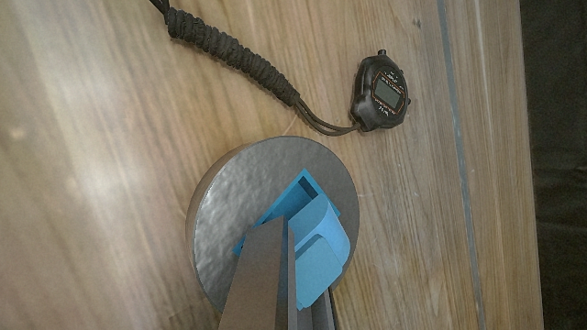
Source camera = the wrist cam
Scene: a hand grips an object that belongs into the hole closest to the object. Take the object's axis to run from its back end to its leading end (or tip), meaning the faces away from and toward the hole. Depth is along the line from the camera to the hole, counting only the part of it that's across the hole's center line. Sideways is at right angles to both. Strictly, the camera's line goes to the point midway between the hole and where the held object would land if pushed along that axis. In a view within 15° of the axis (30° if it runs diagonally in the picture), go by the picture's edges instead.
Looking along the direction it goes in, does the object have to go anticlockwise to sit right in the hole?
Yes
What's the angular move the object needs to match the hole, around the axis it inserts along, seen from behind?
7 degrees counterclockwise
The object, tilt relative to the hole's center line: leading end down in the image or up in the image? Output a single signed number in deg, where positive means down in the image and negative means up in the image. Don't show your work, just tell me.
-9
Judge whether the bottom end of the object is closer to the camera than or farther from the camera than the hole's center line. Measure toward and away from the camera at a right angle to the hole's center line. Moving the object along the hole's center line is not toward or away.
Farther
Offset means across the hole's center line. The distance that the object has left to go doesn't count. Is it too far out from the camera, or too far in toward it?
Too far out from the camera, 3.0 mm.
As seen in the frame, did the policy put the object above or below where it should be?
Below
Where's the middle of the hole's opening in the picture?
(293, 229)
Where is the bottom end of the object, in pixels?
(301, 239)
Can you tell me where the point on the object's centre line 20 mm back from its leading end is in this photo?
(322, 257)
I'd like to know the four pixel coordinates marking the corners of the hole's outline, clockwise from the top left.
(303, 175), (335, 215), (283, 286), (240, 247)
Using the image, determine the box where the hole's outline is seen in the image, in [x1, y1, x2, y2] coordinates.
[240, 175, 335, 286]
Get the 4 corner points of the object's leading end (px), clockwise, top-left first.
(253, 250), (320, 192), (341, 230), (282, 287)
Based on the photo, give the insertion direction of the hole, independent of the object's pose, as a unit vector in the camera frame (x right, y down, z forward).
[-0.52, -0.01, 0.86]
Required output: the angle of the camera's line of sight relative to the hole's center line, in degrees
35°
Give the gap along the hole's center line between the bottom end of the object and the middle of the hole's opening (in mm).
7.1 mm
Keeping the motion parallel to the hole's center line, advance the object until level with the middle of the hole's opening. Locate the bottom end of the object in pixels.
(295, 236)
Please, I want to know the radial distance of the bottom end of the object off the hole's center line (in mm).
4.2 mm
